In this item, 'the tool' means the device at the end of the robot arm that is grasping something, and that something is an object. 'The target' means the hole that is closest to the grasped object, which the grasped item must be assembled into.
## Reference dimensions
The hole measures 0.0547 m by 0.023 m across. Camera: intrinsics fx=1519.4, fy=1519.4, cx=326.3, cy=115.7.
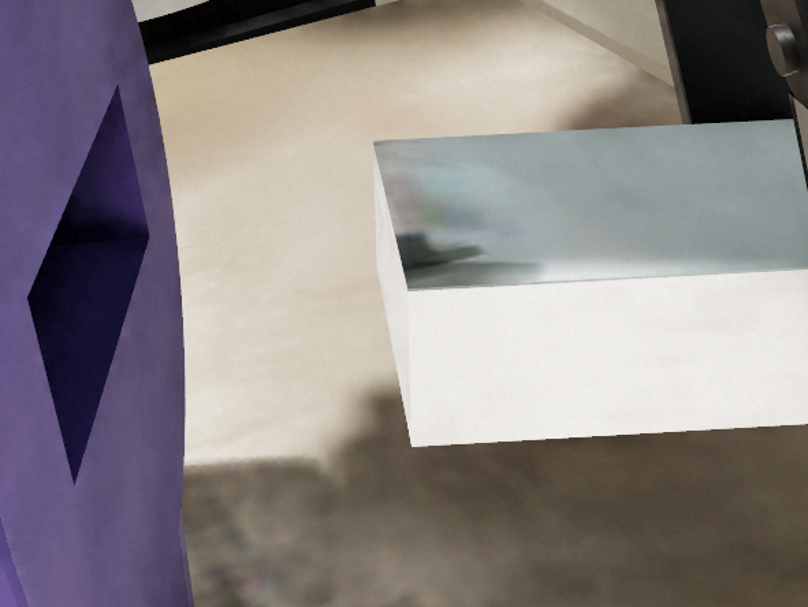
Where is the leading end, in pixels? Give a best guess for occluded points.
(390, 276)

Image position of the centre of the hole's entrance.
(98, 262)

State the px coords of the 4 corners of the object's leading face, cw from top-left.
(372, 140), (407, 288), (411, 446), (376, 266)

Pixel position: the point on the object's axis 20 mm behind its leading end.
(550, 267)

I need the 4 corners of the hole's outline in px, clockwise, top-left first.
(117, 83), (149, 236), (74, 486), (27, 297)

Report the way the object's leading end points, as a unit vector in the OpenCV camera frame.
[-1.00, 0.05, -0.03]

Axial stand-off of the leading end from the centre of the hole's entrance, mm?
33 mm

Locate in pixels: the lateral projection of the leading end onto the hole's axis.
(379, 233)

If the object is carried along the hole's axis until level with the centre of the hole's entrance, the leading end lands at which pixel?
(126, 302)

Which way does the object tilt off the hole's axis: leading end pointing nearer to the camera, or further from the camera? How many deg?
7 degrees nearer

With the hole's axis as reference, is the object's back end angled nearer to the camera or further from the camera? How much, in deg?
7 degrees further

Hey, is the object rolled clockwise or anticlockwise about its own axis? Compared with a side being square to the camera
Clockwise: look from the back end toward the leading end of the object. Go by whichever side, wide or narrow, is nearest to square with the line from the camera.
Anticlockwise

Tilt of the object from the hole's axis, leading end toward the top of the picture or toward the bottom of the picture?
Up

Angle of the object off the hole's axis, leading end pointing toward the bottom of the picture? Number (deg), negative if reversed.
-3

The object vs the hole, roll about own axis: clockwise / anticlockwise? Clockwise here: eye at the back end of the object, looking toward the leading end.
Clockwise

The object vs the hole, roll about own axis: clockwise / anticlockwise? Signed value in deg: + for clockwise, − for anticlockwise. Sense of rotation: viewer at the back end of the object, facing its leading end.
6

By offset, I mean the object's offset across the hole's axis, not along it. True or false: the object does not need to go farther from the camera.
True

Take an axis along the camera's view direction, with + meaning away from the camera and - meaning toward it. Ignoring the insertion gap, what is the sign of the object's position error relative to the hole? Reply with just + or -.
+
